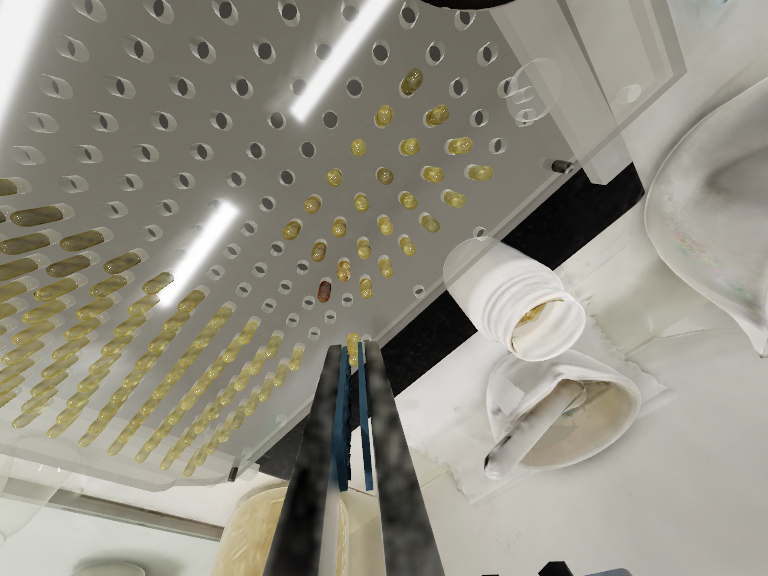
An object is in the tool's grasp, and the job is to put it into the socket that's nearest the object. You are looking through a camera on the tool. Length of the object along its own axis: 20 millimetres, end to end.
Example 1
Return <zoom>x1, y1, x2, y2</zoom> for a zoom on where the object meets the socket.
<zoom>310, 290, 410, 390</zoom>
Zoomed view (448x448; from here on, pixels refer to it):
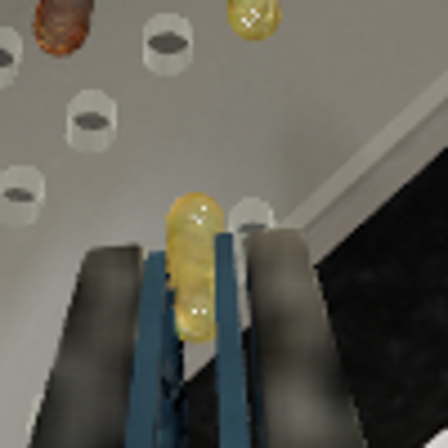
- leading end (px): (194, 203)
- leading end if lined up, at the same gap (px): (165, 177)
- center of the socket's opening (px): (167, 54)
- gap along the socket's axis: 26.1 mm
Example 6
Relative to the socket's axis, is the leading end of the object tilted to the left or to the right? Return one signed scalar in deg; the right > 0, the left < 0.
-1
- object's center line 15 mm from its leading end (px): (198, 300)
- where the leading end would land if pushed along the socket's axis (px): (192, 77)
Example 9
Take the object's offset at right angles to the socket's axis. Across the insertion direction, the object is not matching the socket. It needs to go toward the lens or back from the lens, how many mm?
Toward the lens, 3.5 mm.
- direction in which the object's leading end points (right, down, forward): [-0.13, -0.46, 0.88]
